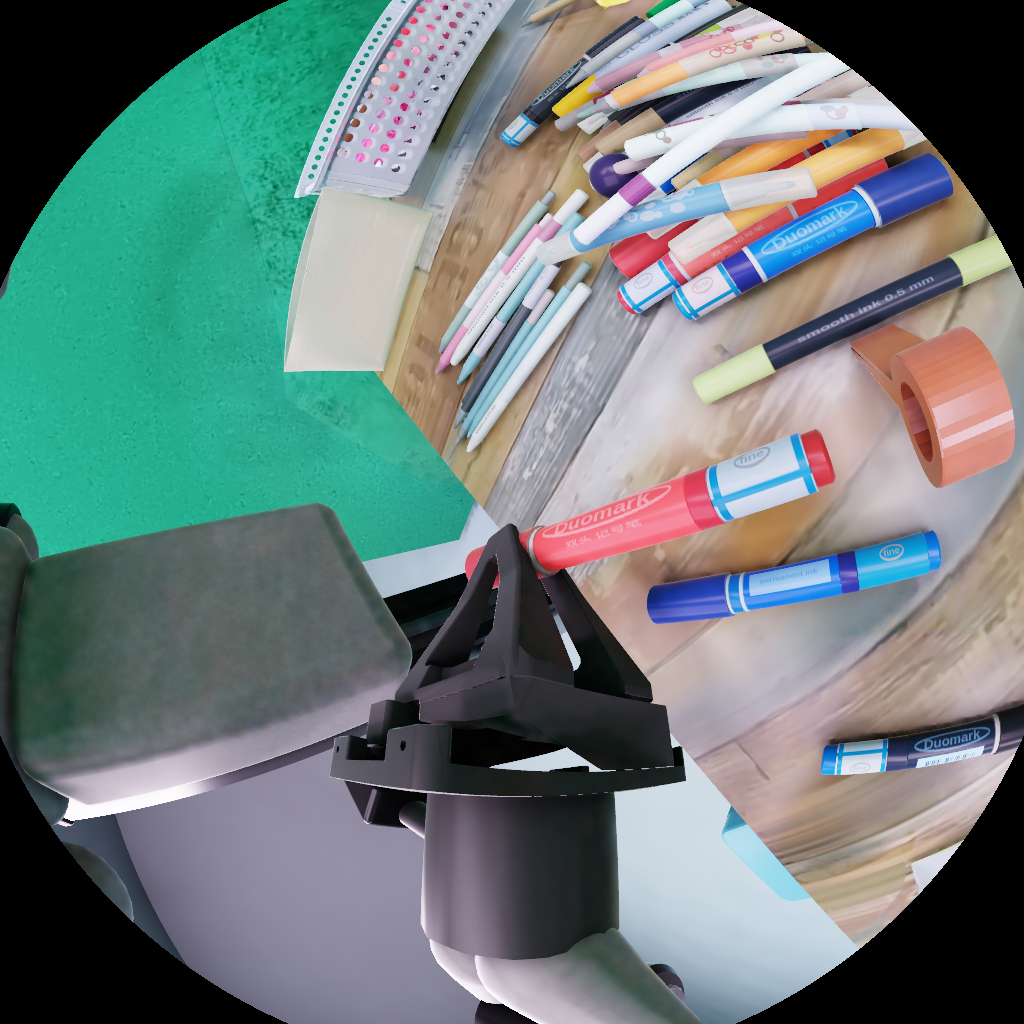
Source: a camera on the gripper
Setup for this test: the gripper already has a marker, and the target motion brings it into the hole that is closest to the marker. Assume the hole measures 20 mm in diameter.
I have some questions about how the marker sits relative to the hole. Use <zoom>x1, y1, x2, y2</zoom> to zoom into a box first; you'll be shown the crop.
<zoom>644, 220, 1024, 600</zoom>
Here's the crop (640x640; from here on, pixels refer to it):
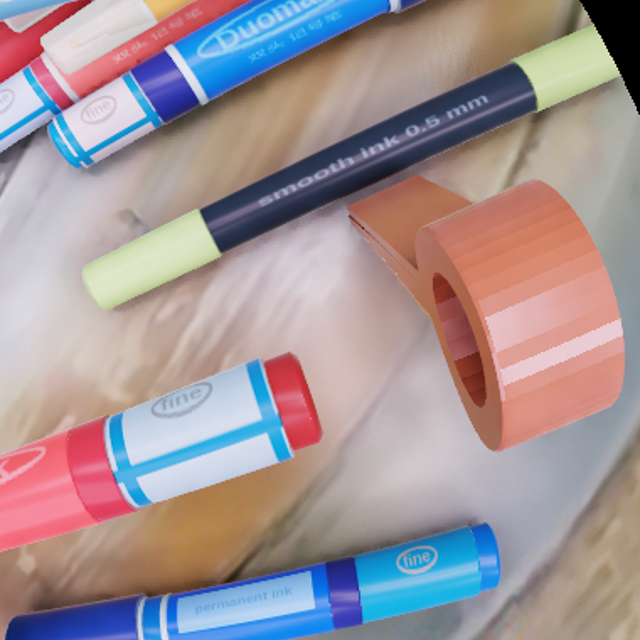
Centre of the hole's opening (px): (459, 339)
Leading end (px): (311, 394)
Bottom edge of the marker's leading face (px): (325, 440)
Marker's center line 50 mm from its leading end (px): (38, 491)
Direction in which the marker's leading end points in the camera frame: [0.62, -0.28, -0.73]
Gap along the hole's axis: 26.9 mm
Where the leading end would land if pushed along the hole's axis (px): (463, 334)
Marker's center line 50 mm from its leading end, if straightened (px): (38, 490)
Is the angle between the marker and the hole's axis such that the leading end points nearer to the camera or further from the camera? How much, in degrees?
0.0 deg
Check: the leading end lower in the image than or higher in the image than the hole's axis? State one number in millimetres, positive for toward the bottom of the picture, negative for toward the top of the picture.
-0.5
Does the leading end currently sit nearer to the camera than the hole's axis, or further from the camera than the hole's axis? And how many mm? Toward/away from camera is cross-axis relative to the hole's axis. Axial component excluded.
Nearer, 3.7 mm
